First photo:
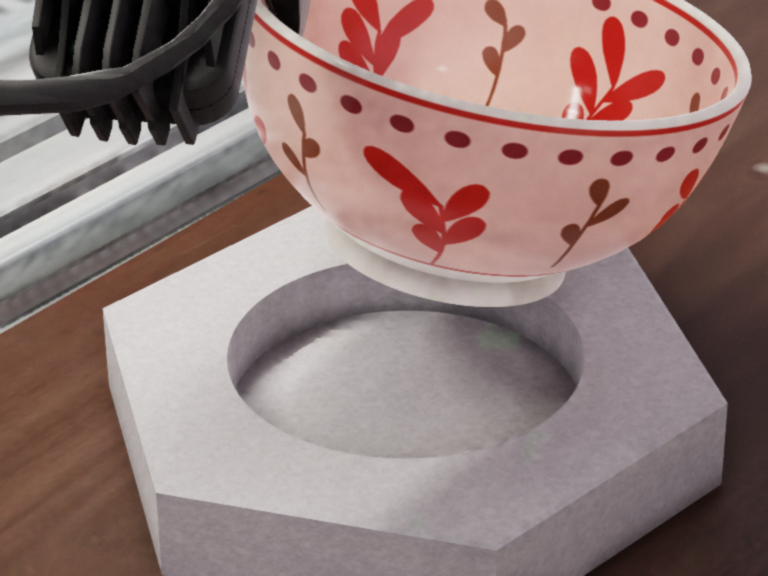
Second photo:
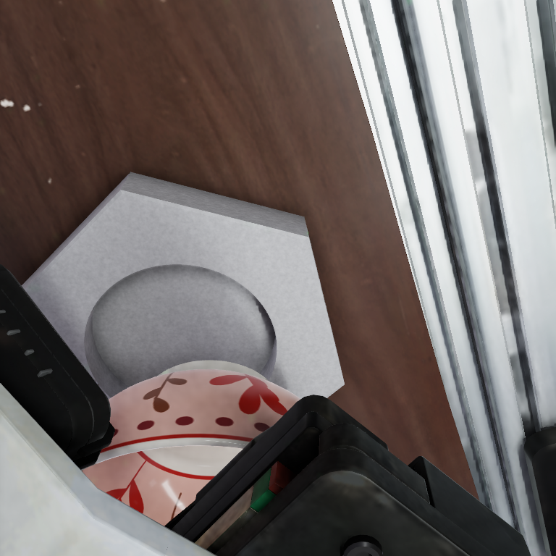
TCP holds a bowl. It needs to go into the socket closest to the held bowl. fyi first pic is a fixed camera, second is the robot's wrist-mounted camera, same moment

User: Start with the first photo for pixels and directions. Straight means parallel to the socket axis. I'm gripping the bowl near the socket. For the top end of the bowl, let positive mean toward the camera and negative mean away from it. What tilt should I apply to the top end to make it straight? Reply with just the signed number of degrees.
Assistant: 6
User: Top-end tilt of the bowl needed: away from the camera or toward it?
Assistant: The top end needs tilting 6° toward the camera.
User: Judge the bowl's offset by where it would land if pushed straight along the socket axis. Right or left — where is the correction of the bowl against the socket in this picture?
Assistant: Left
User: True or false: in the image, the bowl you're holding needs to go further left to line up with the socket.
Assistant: True
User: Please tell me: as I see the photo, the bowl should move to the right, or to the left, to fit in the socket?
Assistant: To the left
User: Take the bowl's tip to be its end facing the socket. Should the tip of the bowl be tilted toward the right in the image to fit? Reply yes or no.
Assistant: yes
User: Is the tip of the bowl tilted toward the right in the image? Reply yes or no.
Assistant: no
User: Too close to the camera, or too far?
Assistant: Too far.
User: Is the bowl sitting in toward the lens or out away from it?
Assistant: out
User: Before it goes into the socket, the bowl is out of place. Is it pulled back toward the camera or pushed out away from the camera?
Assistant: Pushed out
